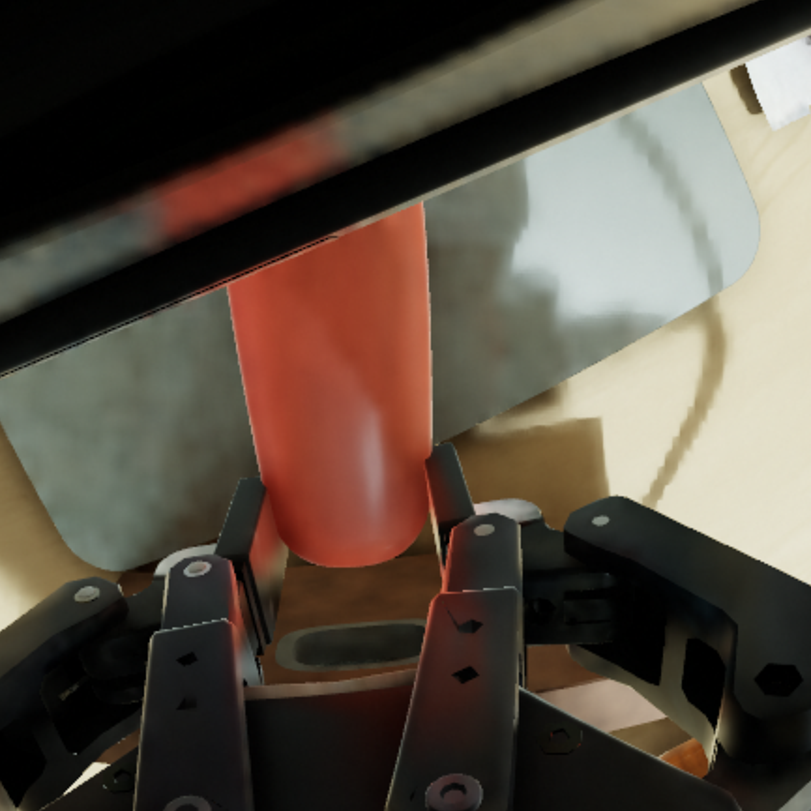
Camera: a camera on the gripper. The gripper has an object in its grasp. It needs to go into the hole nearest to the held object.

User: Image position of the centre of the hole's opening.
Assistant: x=361, y=644
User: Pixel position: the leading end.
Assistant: x=354, y=559
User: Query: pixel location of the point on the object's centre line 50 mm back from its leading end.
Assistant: x=336, y=352
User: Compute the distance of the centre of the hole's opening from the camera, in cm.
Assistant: 19.0 cm
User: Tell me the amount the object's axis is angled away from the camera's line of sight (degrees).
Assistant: 60°
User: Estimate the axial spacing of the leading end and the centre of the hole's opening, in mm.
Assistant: 29.8 mm
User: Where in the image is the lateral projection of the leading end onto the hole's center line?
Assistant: x=352, y=544
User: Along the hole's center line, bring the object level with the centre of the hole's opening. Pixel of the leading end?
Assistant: x=364, y=662
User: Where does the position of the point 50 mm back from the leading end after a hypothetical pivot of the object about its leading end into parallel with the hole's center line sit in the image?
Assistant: x=332, y=349
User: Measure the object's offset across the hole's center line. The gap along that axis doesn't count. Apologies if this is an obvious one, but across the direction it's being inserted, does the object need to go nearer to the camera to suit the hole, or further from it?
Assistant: further
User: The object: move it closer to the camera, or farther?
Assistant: Farther
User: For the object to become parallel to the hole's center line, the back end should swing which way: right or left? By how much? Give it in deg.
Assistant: left, 1°
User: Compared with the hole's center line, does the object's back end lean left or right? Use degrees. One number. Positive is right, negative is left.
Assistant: 1
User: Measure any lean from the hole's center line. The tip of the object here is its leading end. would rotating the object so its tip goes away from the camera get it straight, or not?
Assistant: no
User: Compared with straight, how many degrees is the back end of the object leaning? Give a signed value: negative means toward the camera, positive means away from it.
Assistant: -3°
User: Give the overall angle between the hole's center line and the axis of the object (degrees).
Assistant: 4°
